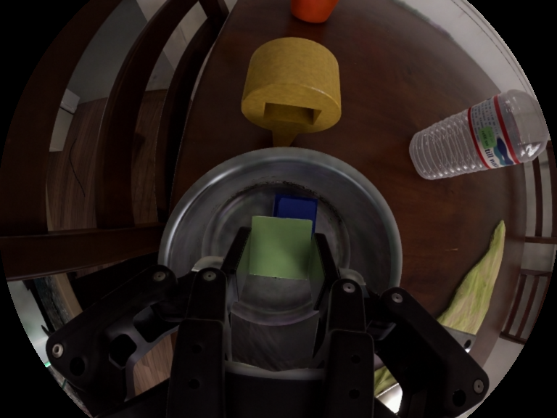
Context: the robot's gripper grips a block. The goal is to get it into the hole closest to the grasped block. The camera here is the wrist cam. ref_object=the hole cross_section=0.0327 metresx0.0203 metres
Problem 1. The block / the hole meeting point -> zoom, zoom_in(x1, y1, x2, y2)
zoom_in(190, 70, 470, 350)
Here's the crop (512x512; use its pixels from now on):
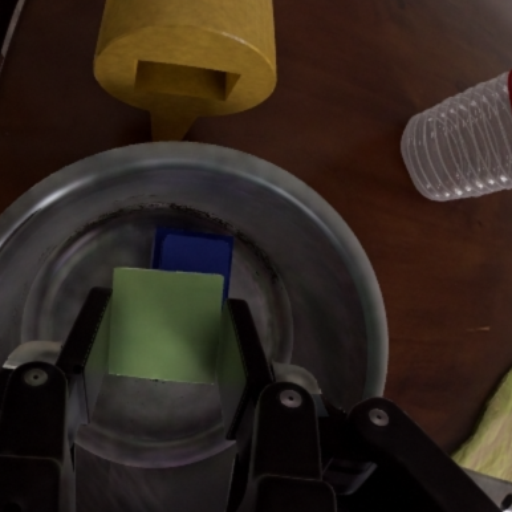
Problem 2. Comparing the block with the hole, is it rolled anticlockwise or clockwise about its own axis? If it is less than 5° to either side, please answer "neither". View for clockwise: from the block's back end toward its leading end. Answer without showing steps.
Anticlockwise
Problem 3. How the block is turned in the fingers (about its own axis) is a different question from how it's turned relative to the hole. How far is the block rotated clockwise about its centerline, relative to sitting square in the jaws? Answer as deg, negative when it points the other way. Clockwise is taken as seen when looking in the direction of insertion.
-6
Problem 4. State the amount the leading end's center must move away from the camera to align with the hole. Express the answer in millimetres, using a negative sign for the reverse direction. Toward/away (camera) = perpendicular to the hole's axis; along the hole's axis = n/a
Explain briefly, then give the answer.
Leading end at [170, 271], hole at [184, 81]
Gap along the axis ≈ 61.3 mm
Pushed straight in, it lands at [185, 88]
Its miss has a component of 7.0 px further from the camera
Scale that way ≈ 1.41 px/mm
Offset = 7.0 / 1.41 = 5.0 mm
Final answer: -5.0
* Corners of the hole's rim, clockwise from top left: [134, 59], [241, 74], [225, 101], [133, 89]
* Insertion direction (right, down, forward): [0.09, -1.00, 0.02]
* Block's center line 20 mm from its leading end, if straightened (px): [165, 335]
